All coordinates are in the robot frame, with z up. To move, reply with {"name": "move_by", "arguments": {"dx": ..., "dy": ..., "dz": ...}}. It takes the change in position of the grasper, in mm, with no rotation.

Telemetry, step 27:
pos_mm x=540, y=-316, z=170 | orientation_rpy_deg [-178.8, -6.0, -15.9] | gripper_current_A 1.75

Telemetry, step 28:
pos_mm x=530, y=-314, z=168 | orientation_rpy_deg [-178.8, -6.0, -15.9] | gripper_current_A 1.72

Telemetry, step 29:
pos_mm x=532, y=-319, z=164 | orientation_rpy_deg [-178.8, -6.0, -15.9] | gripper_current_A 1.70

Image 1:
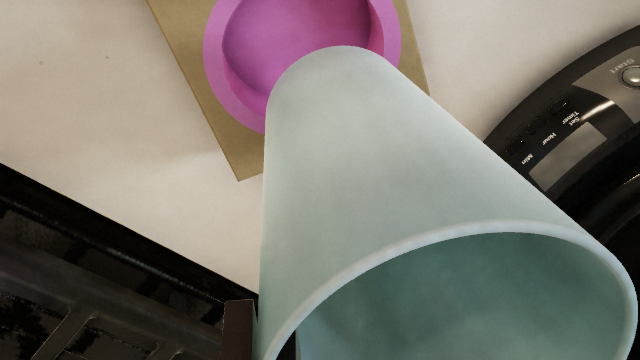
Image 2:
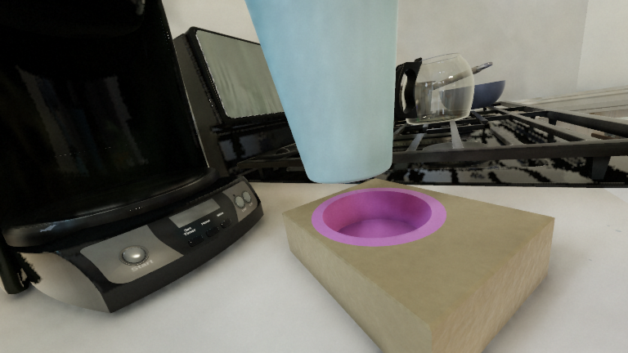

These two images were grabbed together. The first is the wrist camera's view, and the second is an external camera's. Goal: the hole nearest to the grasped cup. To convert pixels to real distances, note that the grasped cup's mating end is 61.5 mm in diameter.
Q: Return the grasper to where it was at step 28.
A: {"name": "move_by", "arguments": {"dx": -2, "dy": 5, "dz": 4}}
